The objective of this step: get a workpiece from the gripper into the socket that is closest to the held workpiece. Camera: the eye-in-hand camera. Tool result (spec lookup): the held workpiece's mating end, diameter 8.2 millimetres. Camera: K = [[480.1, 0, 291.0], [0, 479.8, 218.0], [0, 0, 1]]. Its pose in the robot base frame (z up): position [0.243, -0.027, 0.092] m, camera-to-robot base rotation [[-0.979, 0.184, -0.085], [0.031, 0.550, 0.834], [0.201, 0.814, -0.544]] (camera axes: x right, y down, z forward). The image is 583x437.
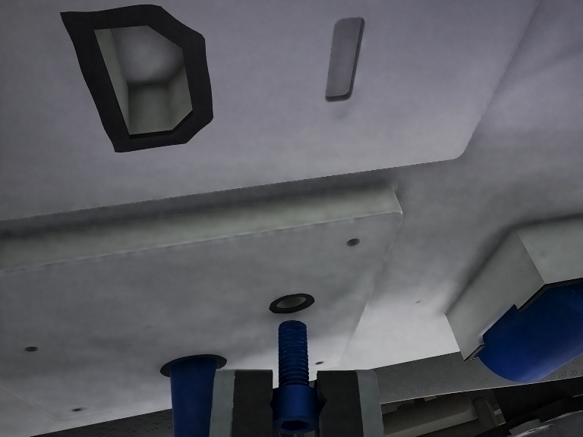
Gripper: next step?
Tilt the workpiece's rear end 9° right and 10° away from the camera, pivoting on its leading end. Move the workpiece 1.2 mm right and 7.6 mm toward the camera. Then guide it straight in.

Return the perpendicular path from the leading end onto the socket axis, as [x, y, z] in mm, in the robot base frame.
[-0.8, -7.7, 0.0]

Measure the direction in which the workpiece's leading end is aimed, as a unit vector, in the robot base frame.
[-0.17, 0.17, -0.97]

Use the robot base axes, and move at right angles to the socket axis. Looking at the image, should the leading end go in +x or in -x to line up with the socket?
-x

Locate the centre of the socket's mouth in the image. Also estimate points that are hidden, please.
x=291, y=304

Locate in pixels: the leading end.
x=292, y=326

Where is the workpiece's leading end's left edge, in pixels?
x=278, y=327

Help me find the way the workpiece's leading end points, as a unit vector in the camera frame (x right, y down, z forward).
[-0.02, -0.73, 0.68]

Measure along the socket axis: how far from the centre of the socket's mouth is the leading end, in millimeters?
3.6 mm

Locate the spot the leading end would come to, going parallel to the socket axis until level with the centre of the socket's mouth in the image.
x=289, y=315

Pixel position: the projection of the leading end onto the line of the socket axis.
x=294, y=316

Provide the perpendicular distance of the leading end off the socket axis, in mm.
7.7 mm
